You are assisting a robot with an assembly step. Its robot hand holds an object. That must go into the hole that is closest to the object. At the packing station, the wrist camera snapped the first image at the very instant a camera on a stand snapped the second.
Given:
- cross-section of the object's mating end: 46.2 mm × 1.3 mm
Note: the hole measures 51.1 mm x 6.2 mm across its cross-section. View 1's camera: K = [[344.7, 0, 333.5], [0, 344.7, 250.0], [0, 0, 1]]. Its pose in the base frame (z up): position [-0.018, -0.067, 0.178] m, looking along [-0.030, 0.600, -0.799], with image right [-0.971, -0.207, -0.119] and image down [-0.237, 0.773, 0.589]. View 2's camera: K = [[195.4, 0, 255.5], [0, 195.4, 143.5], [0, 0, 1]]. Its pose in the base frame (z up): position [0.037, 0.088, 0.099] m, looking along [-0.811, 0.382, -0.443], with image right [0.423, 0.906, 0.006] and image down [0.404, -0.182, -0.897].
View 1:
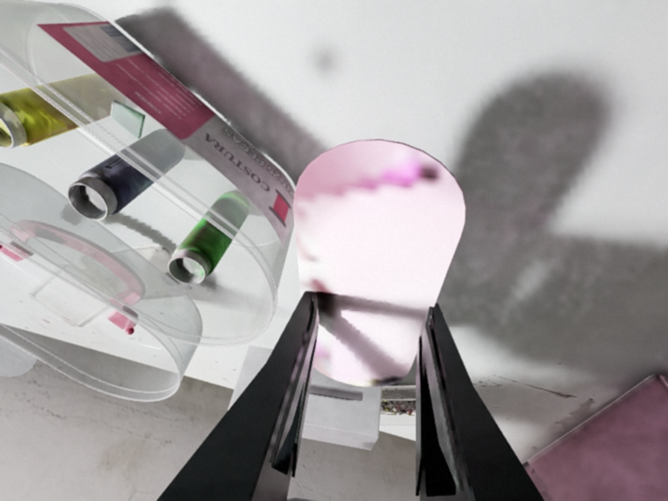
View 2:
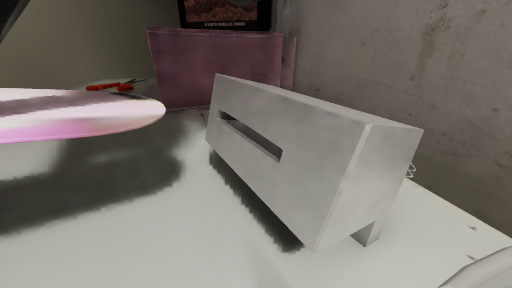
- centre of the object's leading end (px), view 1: (353, 384)
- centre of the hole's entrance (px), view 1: (318, 390)
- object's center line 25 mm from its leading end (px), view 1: (356, 359)
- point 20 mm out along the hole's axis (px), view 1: (317, 378)
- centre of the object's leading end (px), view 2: (164, 106)
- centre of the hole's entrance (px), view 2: (241, 129)
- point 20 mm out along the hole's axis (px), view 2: (194, 127)
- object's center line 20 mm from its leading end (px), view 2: (102, 107)
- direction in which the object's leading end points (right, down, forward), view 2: [0.81, -0.13, 0.57]
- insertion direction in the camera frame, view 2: [0.80, -0.01, 0.60]
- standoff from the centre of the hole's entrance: 26.6 mm
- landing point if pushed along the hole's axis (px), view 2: (223, 112)
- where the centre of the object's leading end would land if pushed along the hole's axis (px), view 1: (350, 399)
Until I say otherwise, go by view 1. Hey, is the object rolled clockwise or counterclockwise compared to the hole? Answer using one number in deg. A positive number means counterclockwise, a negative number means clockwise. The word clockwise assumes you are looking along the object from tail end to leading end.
-1.7
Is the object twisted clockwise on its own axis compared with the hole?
yes
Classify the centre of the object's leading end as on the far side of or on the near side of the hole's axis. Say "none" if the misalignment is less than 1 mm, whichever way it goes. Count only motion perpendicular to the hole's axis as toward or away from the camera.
near side
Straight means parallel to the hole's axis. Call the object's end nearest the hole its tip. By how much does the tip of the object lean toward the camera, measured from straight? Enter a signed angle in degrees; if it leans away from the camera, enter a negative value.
6.7°
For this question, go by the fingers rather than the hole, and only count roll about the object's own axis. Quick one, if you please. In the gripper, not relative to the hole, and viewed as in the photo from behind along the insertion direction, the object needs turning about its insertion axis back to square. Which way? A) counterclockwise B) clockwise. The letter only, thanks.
A
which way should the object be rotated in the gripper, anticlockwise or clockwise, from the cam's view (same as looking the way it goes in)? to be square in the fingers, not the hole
anticlockwise
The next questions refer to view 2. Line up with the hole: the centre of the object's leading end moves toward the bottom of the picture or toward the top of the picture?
down
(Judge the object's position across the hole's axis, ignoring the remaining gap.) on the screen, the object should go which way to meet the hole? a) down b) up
a
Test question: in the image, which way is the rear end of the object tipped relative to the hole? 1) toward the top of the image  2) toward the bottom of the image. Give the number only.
2
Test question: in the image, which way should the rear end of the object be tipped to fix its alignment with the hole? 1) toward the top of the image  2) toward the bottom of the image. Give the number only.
1
